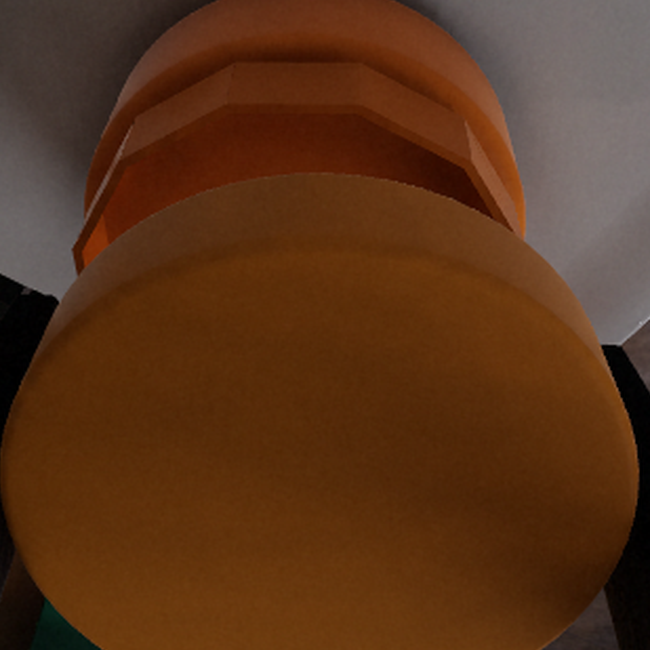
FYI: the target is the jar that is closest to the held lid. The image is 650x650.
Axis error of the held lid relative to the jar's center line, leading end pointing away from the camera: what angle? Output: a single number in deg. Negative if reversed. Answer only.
6.3
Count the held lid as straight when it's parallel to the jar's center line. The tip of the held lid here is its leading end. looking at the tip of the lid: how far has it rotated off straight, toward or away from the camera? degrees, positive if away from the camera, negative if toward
+6.3°
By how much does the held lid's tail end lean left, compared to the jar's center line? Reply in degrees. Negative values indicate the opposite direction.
-0.9
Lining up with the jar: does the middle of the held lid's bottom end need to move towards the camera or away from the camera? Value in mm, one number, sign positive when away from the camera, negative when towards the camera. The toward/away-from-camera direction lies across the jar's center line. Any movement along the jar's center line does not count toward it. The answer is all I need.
-2.6
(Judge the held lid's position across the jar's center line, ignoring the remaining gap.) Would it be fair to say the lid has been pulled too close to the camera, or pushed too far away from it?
pushed
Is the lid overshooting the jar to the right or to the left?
right
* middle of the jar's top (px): [299, 298]
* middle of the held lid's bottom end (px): [320, 422]
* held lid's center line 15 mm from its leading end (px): [318, 509]
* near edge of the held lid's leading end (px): [340, 169]
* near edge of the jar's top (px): [310, 98]
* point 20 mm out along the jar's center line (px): [290, 398]
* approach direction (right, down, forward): [0.03, -0.55, 0.83]
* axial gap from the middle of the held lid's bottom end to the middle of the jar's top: 21.4 mm
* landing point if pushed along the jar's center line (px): [326, 314]
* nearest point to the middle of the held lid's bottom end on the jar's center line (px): [289, 406]
